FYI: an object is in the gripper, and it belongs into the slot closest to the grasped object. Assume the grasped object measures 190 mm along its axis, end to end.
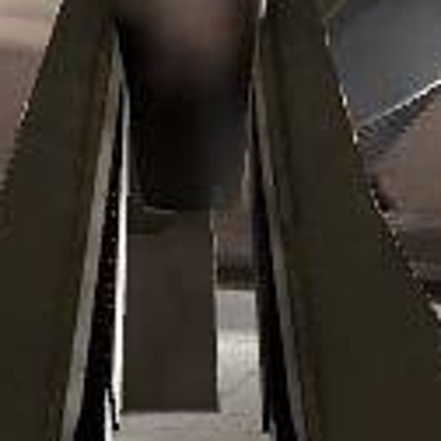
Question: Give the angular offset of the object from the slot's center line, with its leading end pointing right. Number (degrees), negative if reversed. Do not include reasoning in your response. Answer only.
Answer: 14
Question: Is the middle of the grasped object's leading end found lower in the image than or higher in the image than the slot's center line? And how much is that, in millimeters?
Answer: 2.1 mm higher
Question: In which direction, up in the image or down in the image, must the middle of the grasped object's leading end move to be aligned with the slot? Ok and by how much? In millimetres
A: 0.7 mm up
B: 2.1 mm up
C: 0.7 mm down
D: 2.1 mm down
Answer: D
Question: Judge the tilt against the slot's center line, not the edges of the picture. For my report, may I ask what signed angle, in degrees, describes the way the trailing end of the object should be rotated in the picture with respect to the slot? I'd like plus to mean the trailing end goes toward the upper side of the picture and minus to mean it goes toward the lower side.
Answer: -8°
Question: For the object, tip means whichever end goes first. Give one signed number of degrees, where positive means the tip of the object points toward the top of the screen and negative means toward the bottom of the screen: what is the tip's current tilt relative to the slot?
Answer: -8
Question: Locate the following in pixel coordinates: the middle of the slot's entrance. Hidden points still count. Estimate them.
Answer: (130, 217)
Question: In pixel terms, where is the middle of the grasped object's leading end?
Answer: (191, 203)
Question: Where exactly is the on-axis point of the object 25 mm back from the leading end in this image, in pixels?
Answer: (190, 150)
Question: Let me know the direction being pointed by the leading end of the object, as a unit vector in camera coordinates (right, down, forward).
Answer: [0.05, 0.49, 0.87]
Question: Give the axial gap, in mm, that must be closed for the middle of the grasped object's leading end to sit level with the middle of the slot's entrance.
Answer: Unclear when looking along the axis: roughly 0 to 9 mm. A side view would help.
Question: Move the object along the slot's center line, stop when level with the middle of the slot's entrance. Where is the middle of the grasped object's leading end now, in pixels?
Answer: (185, 207)
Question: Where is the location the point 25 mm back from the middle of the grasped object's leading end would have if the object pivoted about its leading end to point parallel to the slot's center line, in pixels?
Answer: (231, 174)
